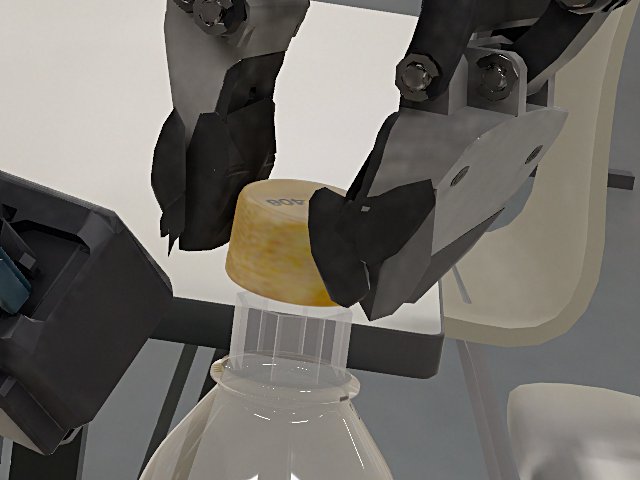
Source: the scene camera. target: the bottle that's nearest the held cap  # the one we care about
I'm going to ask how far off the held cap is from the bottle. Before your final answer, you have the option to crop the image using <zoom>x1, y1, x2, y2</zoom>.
<zoom>180, 110, 410, 340</zoom>
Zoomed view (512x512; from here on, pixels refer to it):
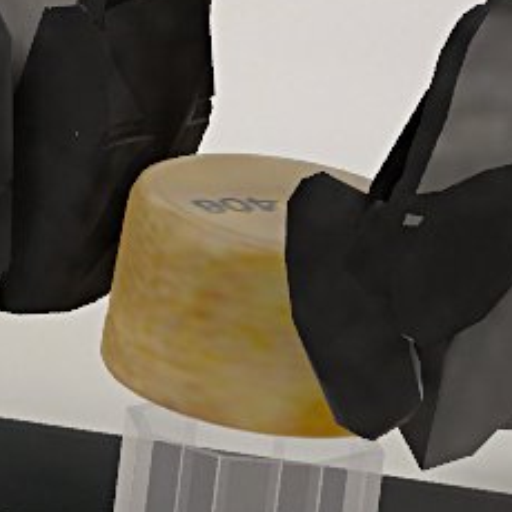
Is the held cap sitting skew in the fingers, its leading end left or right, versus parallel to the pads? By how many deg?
1° right
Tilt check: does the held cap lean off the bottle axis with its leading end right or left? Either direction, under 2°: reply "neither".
Left
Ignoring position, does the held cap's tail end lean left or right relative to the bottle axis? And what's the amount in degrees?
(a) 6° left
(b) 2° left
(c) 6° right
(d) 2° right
d
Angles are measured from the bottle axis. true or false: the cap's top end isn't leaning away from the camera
true
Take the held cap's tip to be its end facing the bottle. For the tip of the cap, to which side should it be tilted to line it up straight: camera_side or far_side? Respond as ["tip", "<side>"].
["tip", "camera_side"]
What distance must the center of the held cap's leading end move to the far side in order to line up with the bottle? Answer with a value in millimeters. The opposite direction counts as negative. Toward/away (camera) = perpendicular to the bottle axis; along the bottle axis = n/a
-5
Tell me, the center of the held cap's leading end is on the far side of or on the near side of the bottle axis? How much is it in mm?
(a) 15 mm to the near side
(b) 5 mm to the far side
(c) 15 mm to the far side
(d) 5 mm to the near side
b
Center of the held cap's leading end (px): [258, 379]
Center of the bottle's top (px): [254, 428]
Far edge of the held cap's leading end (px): [265, 328]
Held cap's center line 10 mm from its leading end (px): [276, 276]
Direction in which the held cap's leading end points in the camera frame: [-0.17, 0.93, 0.32]
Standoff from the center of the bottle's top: 3 mm
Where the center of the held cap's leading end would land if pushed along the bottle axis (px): [254, 414]
